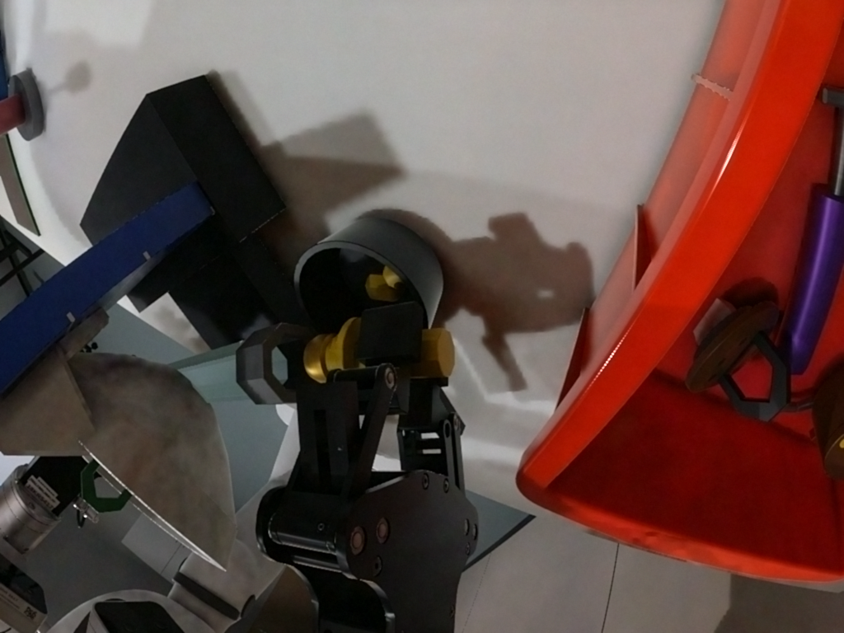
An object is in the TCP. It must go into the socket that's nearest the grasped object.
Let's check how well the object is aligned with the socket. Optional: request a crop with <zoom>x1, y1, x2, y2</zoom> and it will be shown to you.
<zoom>180, 230, 440, 490</zoom>
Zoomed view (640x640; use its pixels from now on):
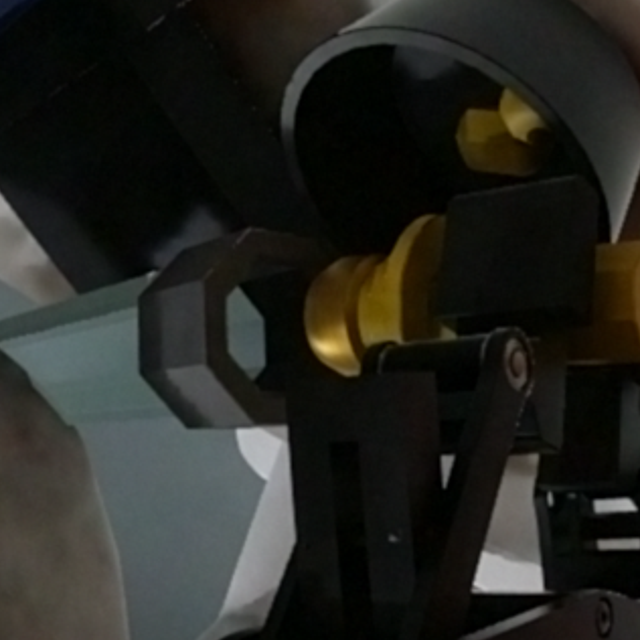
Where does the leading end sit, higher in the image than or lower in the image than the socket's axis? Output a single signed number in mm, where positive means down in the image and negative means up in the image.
0.0
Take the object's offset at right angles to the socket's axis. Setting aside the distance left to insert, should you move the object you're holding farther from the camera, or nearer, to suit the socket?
Nearer
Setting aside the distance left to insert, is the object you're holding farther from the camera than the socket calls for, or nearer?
Farther
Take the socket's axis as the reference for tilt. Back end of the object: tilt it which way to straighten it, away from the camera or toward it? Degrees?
Toward the camera, 12°
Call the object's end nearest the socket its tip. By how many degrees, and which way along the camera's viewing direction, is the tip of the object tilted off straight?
12° toward the camera
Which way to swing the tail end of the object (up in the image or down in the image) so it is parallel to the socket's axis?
Up
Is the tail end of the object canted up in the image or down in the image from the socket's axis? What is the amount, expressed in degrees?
Down, 6°
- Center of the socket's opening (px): (284, 327)
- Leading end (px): (334, 317)
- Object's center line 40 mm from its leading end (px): (572, 306)
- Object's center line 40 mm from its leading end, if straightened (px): (535, 279)
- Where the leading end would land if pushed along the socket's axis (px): (321, 320)
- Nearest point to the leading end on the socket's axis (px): (296, 324)
